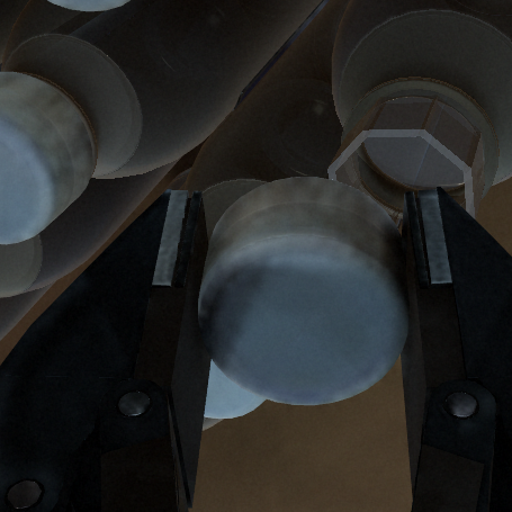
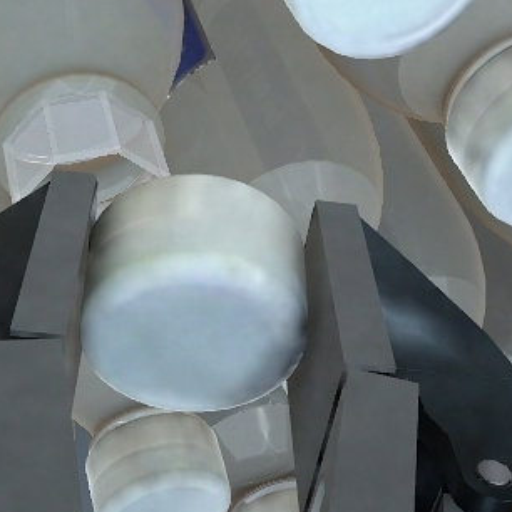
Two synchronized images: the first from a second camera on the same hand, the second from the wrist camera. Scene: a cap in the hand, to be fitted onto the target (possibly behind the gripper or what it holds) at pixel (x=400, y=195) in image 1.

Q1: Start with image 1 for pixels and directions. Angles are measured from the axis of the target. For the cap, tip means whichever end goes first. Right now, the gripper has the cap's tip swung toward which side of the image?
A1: Left
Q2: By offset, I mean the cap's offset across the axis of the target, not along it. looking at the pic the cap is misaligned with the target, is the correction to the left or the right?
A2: to the right
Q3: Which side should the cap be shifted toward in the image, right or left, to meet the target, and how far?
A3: Right, 9.7 mm
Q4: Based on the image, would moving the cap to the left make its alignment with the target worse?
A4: Yes
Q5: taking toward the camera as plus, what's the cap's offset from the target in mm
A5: -8.9 mm
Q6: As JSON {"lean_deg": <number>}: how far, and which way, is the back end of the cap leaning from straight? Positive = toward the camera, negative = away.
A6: {"lean_deg": 6}
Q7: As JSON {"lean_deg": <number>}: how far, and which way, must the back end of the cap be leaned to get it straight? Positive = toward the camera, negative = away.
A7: {"lean_deg": -6}
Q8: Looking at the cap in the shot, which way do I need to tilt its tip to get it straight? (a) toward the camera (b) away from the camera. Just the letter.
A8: a
